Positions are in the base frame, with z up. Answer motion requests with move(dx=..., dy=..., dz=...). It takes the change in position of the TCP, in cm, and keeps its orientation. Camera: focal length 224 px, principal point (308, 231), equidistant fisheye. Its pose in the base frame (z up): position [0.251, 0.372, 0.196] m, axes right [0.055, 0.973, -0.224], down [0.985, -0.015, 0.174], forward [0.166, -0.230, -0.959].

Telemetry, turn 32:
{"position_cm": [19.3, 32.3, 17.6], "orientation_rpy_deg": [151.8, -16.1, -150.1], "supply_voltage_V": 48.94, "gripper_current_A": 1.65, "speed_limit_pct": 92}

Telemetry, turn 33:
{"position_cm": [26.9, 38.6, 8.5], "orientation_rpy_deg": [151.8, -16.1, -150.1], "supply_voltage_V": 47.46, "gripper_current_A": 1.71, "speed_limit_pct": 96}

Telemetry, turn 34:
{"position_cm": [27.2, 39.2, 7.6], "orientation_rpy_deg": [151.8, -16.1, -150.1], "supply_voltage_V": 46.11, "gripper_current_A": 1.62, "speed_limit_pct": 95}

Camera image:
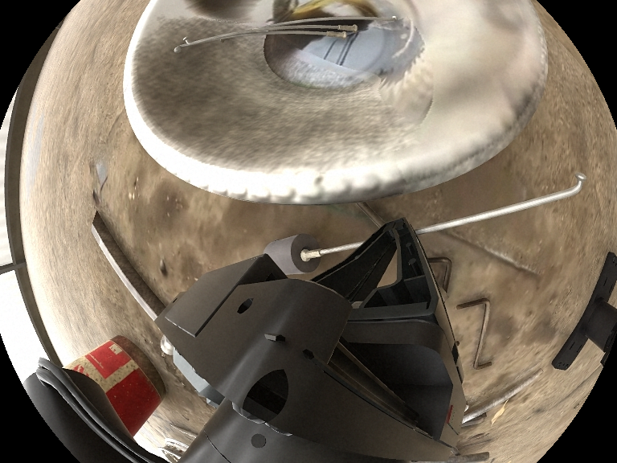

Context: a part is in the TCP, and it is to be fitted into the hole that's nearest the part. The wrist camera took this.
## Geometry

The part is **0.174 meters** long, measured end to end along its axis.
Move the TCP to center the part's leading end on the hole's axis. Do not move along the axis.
move(dx=-0.1, dy=0.2, dz=-0.4)

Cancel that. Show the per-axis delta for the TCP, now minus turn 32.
[7.9, 6.9, -10.0]
